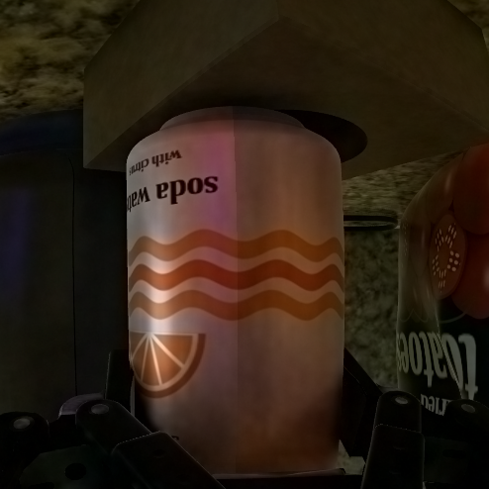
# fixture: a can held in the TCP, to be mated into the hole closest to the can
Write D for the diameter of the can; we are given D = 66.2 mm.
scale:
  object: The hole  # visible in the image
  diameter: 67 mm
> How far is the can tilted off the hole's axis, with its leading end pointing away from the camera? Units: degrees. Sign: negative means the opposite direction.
-3

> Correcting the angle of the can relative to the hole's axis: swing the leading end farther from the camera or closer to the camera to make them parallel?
farther

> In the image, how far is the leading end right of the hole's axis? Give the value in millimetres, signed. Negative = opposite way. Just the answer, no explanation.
-13.9

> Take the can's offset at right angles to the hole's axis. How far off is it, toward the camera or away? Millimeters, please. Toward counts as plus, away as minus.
+24.3 mm

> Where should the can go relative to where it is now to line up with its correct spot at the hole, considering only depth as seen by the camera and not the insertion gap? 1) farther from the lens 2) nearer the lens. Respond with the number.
1
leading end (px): (232, 131)
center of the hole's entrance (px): (275, 146)
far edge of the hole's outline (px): (274, 173)
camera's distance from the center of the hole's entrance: 19.0 cm
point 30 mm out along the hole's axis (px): (280, 226)
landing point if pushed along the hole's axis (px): (231, 123)
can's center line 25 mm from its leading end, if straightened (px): (236, 206)
